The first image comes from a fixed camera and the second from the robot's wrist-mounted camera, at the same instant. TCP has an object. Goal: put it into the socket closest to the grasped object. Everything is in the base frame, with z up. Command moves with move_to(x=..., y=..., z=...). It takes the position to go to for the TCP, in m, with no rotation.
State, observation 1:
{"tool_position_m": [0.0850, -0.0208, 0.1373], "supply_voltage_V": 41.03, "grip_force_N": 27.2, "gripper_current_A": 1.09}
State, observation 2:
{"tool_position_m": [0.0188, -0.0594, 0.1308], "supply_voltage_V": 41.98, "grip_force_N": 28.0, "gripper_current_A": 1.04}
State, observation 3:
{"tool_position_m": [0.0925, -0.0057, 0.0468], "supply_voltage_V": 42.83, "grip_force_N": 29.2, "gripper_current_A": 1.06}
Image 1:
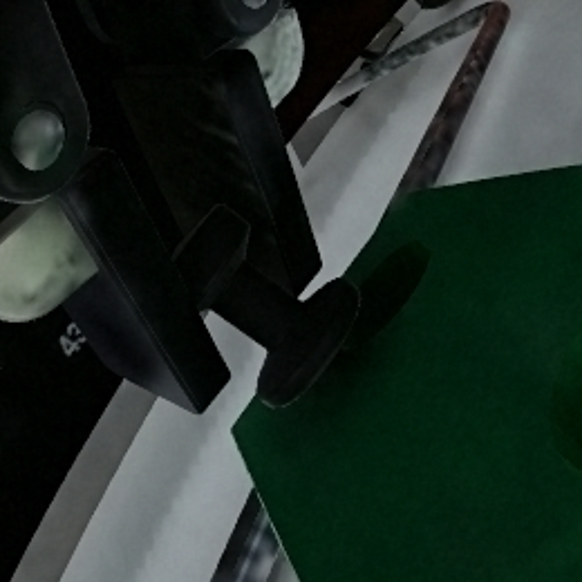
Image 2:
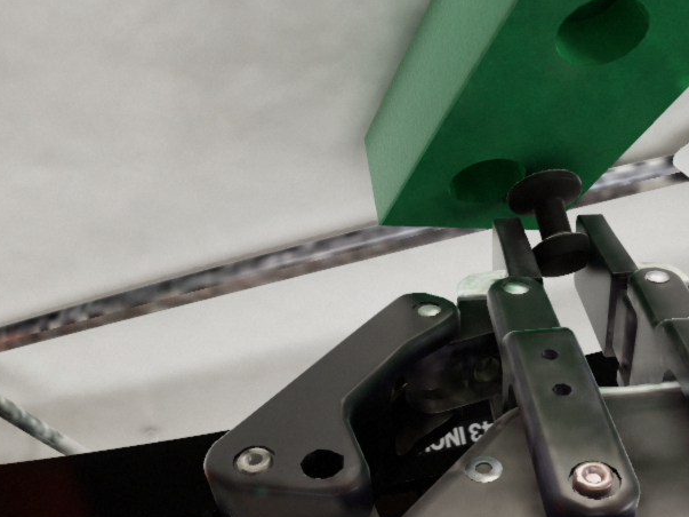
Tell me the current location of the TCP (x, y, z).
[0.0925, -0.0057, 0.0468]
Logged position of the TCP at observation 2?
[0.0188, -0.0594, 0.1308]
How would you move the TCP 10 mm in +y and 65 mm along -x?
move_to(x=0.0275, y=0.0043, z=0.0468)
